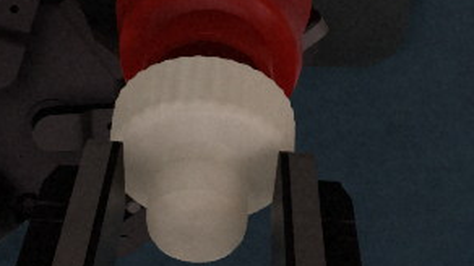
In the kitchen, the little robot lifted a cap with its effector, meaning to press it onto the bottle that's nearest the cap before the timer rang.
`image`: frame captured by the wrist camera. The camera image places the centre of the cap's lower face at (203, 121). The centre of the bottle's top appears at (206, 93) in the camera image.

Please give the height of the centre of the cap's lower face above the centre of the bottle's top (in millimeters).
8.0 mm

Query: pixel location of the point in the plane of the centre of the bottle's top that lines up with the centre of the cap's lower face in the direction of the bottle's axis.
(205, 101)

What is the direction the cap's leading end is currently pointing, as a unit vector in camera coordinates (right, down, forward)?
[0.04, -0.71, 0.70]

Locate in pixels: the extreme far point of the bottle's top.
(202, 149)

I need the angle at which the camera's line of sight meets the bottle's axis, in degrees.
31.7°

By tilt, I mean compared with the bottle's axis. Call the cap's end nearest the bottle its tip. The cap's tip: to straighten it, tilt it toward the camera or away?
Away, by 13.7°.

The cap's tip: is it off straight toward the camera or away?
Toward, by 13.7°.

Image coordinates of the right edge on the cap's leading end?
(294, 127)

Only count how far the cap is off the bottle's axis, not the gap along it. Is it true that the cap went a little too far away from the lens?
Yes

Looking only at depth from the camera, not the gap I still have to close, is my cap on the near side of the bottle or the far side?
It's on the far side.

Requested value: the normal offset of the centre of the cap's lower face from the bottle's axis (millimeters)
2.1 mm
